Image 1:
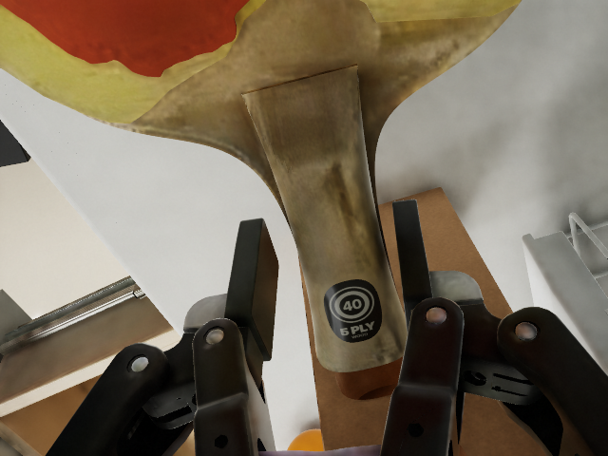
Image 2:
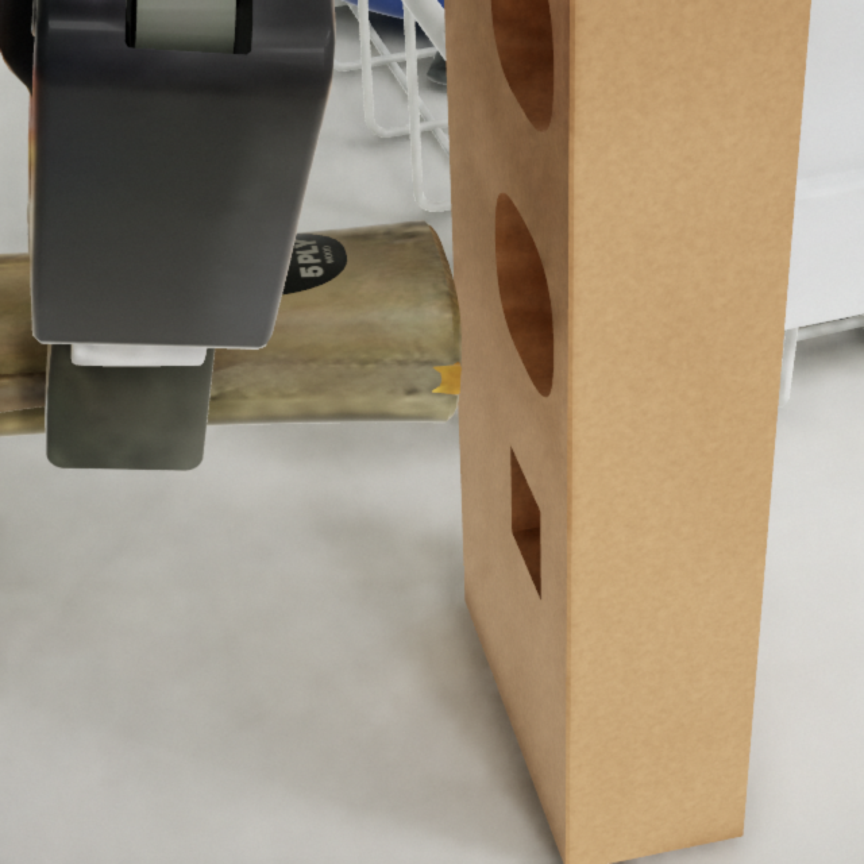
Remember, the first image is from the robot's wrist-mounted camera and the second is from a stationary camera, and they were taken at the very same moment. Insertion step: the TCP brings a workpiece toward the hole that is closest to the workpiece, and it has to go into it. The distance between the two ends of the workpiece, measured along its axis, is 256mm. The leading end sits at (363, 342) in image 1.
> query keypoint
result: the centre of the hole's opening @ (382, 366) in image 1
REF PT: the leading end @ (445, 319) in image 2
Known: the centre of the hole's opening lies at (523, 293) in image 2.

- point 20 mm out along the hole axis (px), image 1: (370, 326)
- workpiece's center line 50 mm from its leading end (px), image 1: (340, 232)
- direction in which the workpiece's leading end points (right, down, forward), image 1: [0.20, 0.77, 0.60]
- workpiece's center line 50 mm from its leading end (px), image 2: (115, 333)
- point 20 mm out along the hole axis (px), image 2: (398, 313)
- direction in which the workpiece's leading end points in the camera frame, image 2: [0.99, -0.05, 0.14]
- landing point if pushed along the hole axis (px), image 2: (529, 306)
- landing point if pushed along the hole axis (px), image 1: (372, 368)
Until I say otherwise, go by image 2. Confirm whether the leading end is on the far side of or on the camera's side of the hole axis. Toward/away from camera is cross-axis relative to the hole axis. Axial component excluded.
camera's side
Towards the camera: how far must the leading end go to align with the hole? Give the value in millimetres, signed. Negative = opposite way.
-3.3
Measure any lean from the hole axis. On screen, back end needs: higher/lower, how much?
Lower, 6°
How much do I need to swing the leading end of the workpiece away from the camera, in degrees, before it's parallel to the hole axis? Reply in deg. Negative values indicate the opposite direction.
+1
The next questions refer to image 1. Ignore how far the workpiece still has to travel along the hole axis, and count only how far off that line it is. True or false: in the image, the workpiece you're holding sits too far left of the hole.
True
